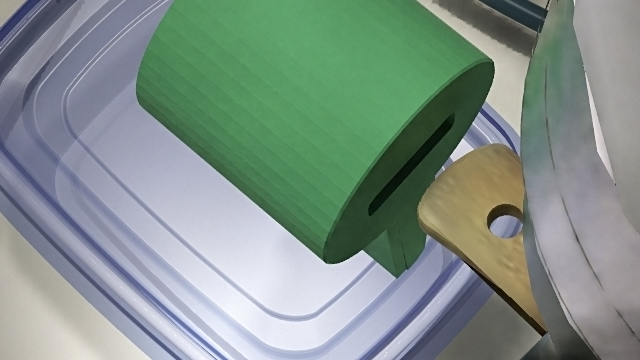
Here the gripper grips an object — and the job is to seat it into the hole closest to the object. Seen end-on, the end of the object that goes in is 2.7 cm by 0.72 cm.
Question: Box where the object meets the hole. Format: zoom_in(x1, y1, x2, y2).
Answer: zoom_in(320, 50, 590, 320)
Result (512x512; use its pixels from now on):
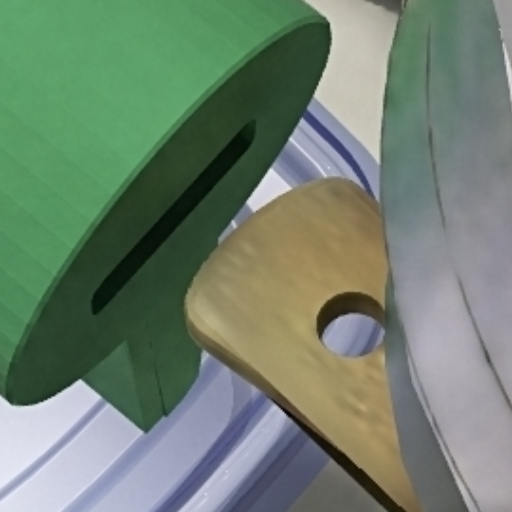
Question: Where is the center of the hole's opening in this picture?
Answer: [174, 216]
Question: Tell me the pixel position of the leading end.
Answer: [241, 229]
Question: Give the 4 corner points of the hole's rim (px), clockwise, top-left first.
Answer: [256, 112], [254, 142], [92, 320], [90, 294]
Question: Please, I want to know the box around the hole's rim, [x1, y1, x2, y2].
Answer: [90, 112, 256, 320]
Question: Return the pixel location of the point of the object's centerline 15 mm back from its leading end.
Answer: [326, 313]
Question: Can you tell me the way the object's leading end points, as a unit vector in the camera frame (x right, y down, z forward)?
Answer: [-0.64, -0.66, 0.38]
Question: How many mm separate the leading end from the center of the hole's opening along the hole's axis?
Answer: 8.4 mm
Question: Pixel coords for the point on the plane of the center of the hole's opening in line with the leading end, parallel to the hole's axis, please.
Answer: [188, 186]
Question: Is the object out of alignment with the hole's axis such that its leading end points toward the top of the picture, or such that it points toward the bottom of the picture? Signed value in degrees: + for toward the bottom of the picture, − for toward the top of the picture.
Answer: -5.3
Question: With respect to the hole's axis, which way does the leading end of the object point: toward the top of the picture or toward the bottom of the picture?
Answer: up
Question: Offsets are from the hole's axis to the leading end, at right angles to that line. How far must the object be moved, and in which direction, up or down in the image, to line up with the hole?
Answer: 3.9 mm down
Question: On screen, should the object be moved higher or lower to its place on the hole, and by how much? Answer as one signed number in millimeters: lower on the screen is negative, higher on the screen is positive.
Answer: -3.9 mm
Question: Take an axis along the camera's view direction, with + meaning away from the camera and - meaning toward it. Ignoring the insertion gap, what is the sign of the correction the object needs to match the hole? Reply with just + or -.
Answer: +
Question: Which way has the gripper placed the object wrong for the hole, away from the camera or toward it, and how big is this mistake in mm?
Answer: Toward the camera, 4.9 mm.
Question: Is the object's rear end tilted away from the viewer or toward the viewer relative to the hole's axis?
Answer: toward
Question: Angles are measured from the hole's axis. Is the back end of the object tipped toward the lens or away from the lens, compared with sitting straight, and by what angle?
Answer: Toward the lens, 8.5°
